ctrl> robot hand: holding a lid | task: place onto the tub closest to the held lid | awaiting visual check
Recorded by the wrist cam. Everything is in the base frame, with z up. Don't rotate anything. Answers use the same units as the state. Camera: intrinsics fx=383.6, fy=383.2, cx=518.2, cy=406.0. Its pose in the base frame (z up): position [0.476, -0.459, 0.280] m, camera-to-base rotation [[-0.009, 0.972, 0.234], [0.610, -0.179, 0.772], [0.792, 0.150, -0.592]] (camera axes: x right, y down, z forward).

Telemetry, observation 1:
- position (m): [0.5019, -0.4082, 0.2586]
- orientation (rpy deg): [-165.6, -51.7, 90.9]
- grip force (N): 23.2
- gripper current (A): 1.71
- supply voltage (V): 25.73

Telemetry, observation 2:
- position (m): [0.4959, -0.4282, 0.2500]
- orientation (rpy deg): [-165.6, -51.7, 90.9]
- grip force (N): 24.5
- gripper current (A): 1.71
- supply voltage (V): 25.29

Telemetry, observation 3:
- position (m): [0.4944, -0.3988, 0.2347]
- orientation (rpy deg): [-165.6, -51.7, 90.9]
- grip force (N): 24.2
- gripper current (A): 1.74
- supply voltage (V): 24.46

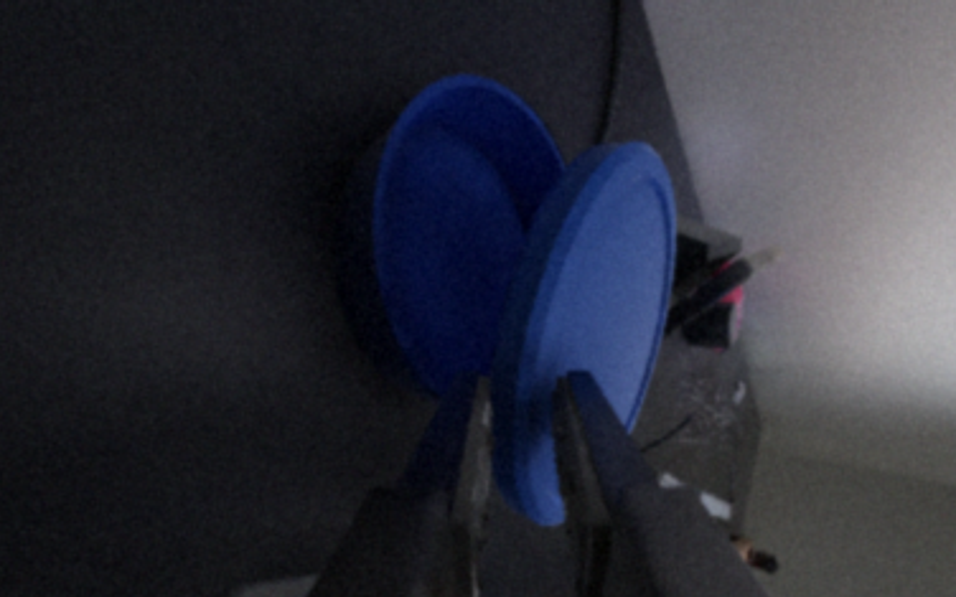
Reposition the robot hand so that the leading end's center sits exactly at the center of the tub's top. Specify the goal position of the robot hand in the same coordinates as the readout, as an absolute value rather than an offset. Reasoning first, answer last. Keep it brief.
Now at [0.4944, -0.3988, 0.2347]
Move by [-0.0218, -0.0051, -0.0248]
x: 0.4944 - 0.0218 = 0.4726
y: -0.3988 - 0.0051 = -0.4039
z: 0.2347 - 0.0248 = 0.2099
So: [0.4726, -0.4039, 0.2099]
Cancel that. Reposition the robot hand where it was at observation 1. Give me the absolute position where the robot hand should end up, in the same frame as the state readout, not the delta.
[0.5019, -0.4082, 0.2586]
